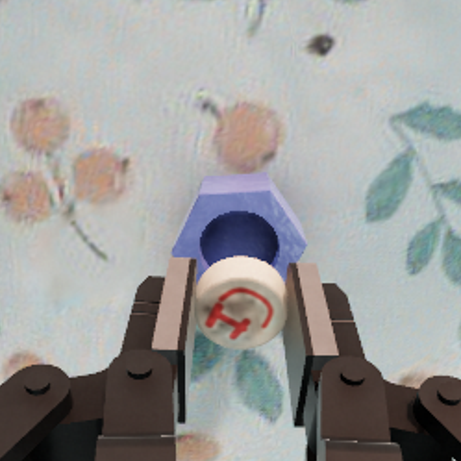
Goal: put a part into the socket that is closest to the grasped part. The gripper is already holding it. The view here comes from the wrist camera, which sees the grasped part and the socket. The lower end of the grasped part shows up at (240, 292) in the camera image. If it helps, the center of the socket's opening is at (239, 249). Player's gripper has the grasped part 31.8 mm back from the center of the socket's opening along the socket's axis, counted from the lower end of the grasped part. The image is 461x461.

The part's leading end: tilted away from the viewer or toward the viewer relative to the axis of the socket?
Toward

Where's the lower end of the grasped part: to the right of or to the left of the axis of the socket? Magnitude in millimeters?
0.6 mm right

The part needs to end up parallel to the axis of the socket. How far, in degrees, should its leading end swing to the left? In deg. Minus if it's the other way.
0

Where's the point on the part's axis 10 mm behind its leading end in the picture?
(240, 315)

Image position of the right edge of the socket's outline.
(279, 249)

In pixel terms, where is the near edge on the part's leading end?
(241, 254)

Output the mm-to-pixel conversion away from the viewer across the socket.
3.0

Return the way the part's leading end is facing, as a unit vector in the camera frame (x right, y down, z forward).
[0.01, -0.43, 0.90]

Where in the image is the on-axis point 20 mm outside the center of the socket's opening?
(238, 274)

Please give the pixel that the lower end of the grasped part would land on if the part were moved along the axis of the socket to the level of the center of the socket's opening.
(240, 250)
